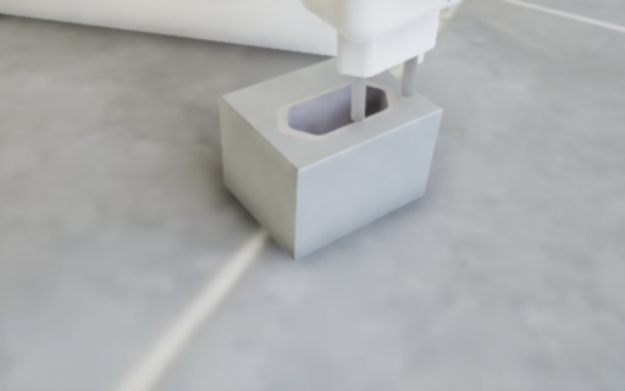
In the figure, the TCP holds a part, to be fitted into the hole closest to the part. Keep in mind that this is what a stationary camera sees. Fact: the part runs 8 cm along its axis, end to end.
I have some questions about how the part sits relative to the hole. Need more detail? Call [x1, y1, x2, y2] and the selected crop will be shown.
[220, 0, 580, 360]
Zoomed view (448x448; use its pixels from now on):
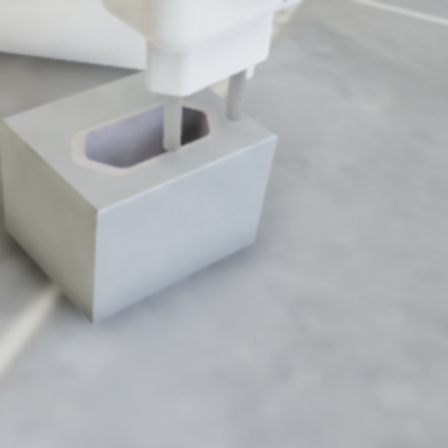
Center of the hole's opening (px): (147, 134)
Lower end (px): (203, 130)
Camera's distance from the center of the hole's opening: 18.2 cm
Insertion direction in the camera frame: [-0.05, 0.74, 0.68]
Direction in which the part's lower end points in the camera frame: [0.03, 0.70, 0.71]
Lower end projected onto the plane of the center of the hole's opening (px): (202, 137)
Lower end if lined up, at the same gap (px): (148, 127)
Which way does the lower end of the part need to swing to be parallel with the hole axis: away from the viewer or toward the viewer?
Toward
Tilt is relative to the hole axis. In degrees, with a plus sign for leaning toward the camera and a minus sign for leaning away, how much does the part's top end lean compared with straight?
+4°
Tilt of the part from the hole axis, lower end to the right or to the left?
Right
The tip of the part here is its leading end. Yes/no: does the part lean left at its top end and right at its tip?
yes
